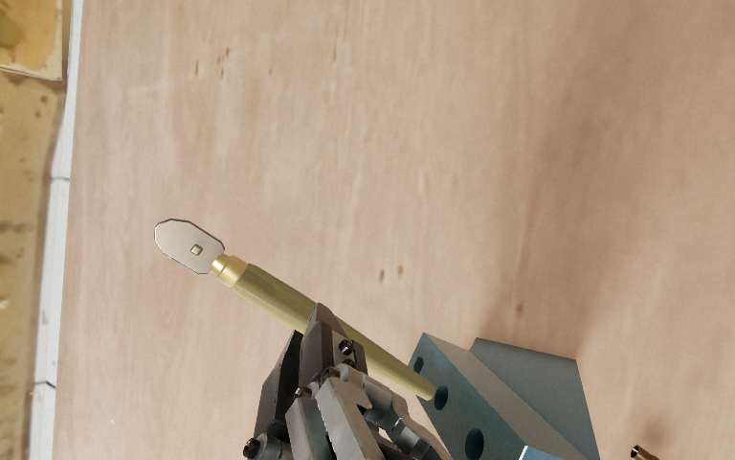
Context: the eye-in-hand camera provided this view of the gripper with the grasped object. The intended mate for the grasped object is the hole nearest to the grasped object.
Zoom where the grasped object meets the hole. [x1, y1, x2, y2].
[340, 320, 480, 460]
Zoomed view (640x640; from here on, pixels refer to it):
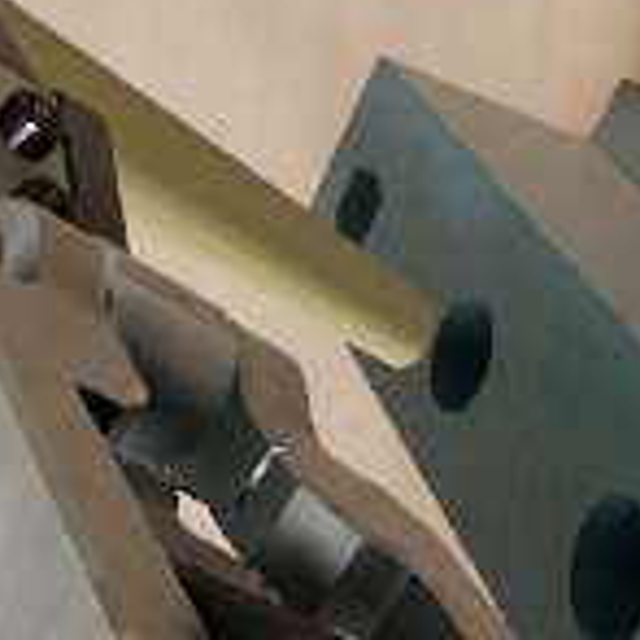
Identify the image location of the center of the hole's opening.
(460, 353)
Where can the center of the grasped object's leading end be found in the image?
(408, 329)
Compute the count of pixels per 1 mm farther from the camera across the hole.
4.6
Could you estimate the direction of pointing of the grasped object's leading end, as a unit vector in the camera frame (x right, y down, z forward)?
[0.76, 0.57, 0.31]
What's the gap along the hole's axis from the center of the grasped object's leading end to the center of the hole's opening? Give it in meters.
0.006 m
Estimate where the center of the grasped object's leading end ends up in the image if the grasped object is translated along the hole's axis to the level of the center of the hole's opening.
(453, 346)
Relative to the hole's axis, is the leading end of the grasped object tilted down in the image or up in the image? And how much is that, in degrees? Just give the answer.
8.4 deg down
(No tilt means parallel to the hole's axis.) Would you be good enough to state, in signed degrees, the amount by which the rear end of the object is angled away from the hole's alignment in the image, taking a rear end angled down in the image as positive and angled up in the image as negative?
-8.4°
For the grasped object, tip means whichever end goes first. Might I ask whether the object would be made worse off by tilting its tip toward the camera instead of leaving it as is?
No
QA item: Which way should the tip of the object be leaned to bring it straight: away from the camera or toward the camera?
The tip should be leaned 10.6° toward the camera.
